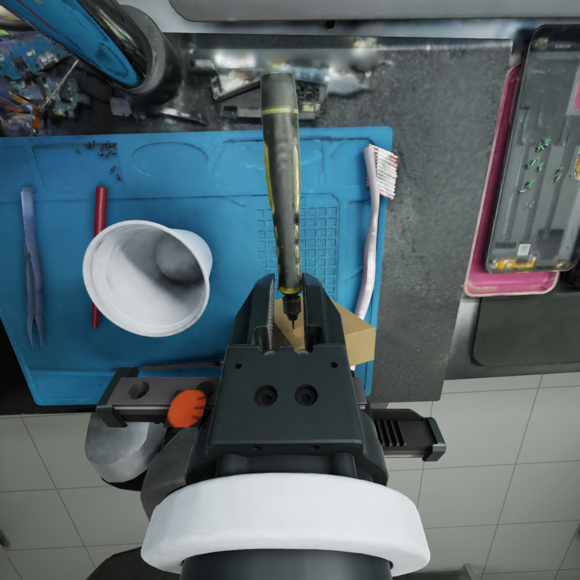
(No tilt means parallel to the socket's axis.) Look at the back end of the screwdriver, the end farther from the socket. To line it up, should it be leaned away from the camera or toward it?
Away
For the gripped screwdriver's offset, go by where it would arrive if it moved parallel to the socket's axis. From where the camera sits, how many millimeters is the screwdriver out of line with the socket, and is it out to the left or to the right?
7.7 mm, to the left
